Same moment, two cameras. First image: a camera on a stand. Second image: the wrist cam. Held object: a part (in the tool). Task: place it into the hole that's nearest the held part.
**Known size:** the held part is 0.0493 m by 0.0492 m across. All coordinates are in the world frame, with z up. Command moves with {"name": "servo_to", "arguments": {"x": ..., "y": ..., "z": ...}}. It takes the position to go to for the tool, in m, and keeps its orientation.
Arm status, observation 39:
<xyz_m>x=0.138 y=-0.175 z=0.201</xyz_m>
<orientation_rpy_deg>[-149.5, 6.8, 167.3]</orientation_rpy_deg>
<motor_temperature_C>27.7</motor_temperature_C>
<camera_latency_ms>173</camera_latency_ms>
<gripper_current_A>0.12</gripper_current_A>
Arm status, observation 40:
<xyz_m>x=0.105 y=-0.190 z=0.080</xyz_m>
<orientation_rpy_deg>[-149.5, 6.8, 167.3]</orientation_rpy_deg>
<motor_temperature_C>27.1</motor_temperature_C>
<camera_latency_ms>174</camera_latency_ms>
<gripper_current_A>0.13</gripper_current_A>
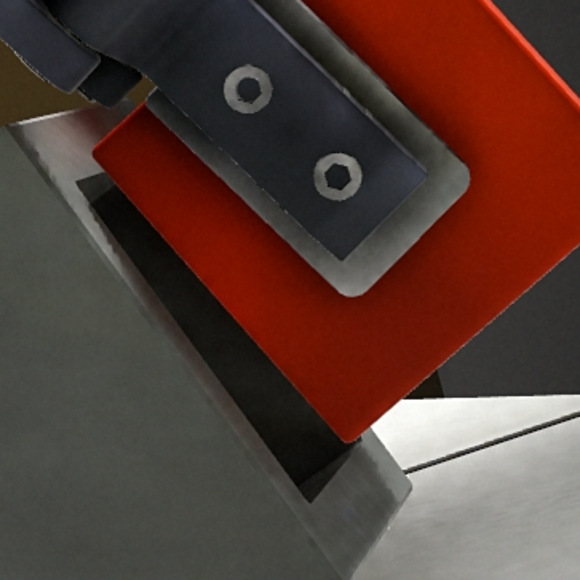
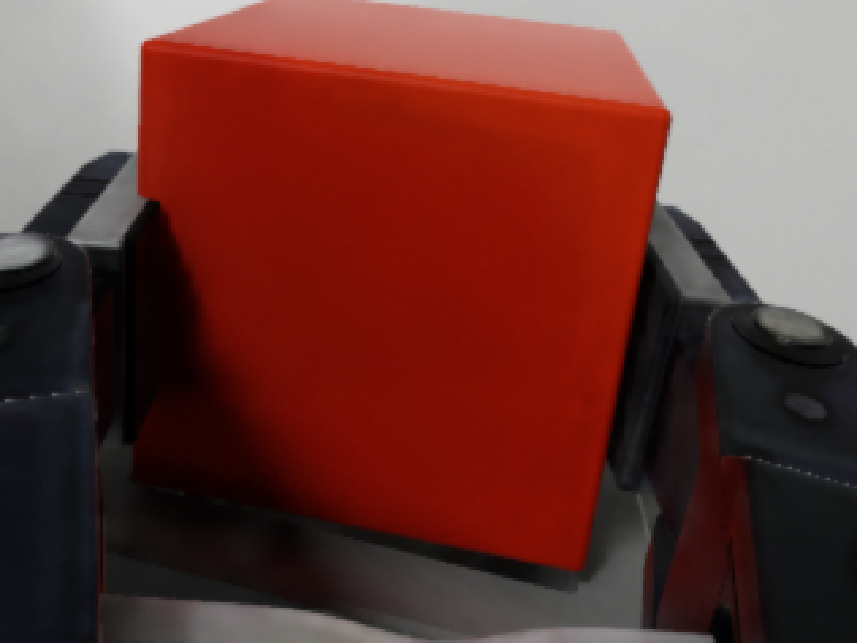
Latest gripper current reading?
0.13 A
